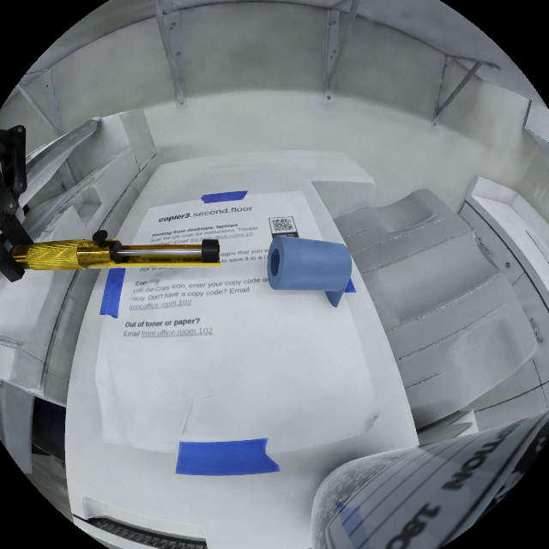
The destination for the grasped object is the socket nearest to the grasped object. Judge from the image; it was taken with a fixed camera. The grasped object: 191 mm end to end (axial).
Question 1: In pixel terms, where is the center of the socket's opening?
(274, 262)
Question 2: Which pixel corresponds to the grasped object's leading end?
(220, 253)
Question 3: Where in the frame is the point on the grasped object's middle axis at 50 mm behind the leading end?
(142, 253)
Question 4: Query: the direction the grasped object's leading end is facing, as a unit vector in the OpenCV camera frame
[0.96, 0.00, 0.29]
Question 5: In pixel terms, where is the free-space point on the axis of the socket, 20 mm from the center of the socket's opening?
(244, 260)
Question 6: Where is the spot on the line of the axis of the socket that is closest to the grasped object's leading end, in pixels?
(220, 259)
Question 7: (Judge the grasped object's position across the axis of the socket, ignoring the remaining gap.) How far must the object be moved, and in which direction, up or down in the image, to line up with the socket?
4 mm down
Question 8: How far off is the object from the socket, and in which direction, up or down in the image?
4 mm up
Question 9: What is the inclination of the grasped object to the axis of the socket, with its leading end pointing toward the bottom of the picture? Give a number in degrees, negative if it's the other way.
-3.1
